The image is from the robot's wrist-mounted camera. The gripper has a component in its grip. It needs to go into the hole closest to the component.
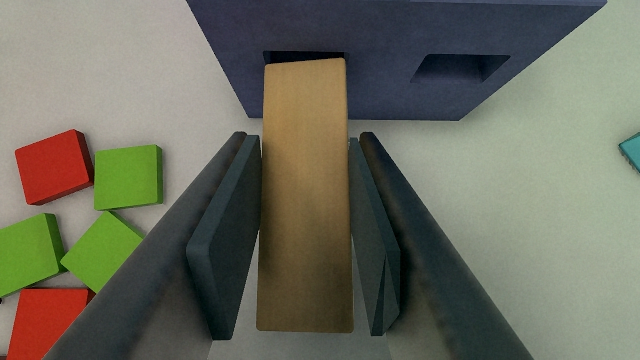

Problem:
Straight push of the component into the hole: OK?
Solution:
Not yet. Turn the component 8.7 degrees clockwise, as seen from its rear end. Then guide it straight in.

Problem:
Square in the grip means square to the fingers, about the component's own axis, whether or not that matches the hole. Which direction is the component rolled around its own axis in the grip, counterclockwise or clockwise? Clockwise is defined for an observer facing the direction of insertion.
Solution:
counterclockwise

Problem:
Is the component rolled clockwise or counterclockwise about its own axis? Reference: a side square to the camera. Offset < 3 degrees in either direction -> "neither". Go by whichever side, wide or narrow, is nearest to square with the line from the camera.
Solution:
counterclockwise

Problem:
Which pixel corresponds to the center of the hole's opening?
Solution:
(306,67)

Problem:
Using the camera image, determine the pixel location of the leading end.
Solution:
(307,73)

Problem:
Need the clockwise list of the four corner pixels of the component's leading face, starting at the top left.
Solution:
(263,62), (345,55), (346,83), (277,88)

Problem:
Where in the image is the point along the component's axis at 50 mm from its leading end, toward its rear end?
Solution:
(308,229)

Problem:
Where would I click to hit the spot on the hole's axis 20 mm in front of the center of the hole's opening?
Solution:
(305,125)

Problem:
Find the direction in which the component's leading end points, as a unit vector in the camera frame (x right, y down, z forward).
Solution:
[-0.01, -0.98, 0.21]

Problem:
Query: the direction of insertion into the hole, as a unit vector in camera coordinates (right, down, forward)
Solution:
[0.00, -0.98, 0.20]

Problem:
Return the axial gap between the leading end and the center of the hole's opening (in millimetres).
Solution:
2 mm

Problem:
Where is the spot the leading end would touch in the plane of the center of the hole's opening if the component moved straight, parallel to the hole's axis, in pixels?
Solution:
(307,68)
